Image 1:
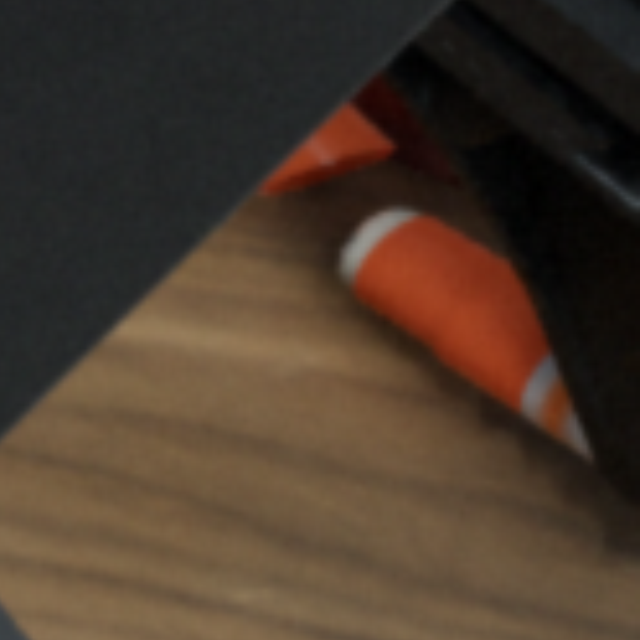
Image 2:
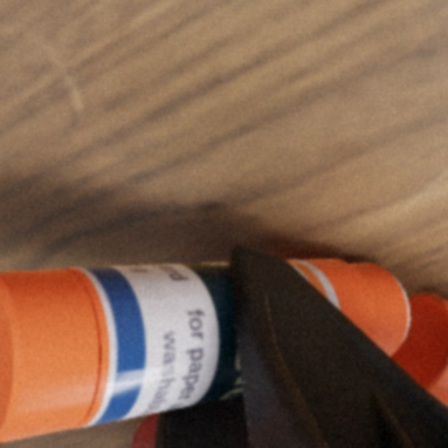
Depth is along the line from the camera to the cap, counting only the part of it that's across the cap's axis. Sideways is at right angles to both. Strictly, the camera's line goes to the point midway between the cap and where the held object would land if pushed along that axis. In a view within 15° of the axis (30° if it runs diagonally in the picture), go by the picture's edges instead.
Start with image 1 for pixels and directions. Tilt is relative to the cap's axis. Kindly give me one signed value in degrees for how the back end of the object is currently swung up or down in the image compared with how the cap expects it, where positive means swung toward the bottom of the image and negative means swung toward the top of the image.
-19°
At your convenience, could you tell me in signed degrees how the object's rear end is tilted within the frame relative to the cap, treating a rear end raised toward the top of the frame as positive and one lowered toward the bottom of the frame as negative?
+19°
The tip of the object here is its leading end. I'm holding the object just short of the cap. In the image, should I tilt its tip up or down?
Up
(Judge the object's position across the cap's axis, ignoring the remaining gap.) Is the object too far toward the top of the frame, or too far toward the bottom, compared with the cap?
Too far toward the bottom
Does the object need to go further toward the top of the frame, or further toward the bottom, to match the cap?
Further toward the top
